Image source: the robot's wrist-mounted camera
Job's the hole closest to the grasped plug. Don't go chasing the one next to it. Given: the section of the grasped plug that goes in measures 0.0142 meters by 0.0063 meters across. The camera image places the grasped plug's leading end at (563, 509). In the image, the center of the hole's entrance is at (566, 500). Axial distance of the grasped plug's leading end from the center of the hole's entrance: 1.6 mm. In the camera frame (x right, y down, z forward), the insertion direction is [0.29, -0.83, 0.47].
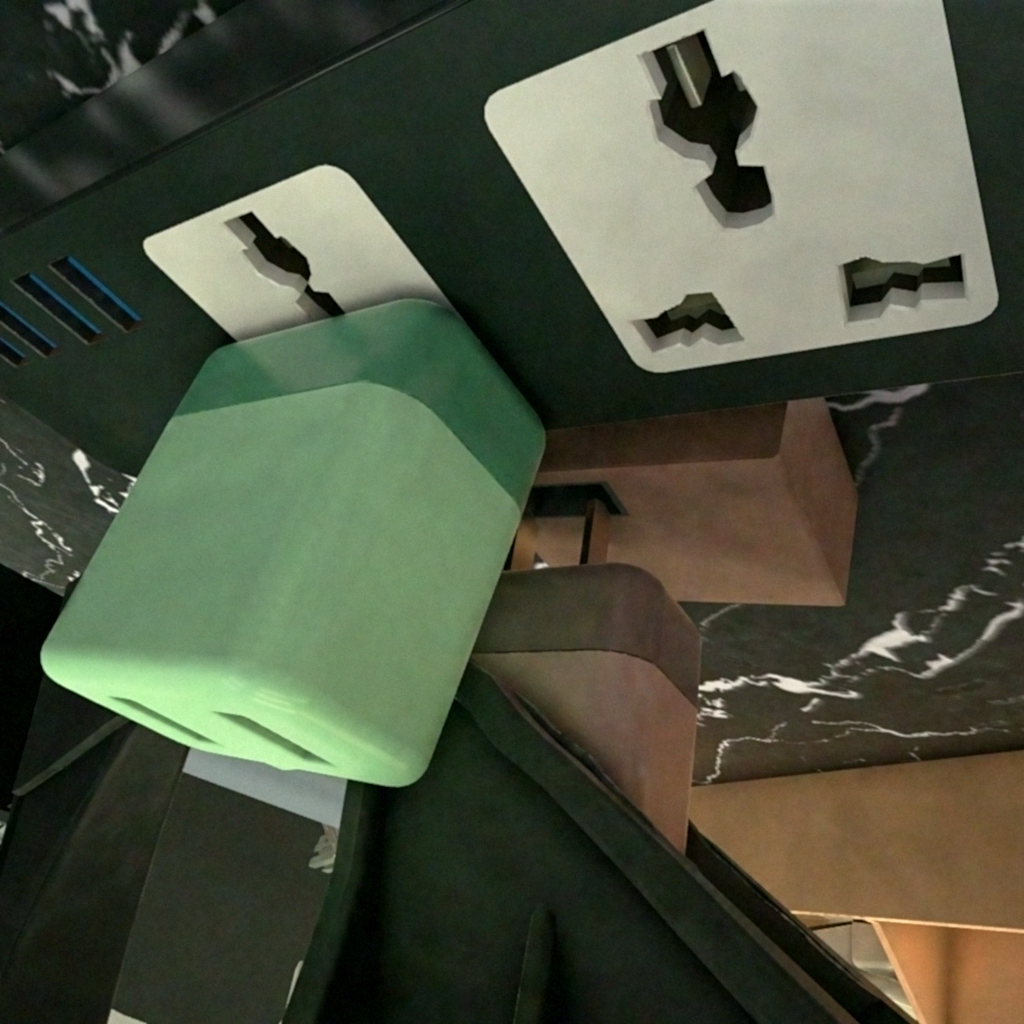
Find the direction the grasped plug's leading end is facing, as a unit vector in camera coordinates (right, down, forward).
[0.16, -0.86, 0.48]
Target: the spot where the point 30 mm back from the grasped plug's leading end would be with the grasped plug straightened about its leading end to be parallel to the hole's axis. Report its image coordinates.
(507, 687)
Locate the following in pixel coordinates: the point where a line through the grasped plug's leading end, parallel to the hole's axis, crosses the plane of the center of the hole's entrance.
(566, 500)
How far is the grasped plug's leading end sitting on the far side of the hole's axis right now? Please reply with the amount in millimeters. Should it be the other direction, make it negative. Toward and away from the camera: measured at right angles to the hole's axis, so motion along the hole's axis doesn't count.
-0.1
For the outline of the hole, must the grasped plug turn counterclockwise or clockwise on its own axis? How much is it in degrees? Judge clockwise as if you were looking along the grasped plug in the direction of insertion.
counterclockwise, 1.6°
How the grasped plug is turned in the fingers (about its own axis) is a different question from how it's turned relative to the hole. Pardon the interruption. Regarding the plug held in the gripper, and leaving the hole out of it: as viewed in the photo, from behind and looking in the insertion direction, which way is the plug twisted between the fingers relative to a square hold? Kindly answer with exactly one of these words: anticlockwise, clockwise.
clockwise
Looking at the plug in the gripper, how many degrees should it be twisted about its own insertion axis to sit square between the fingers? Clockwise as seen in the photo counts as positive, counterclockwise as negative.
-2.9°
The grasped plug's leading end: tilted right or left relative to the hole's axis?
left
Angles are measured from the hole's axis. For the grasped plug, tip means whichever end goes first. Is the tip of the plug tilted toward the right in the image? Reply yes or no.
no
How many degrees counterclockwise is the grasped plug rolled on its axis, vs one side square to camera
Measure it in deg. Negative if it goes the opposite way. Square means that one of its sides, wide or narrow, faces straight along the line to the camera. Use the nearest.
29.6
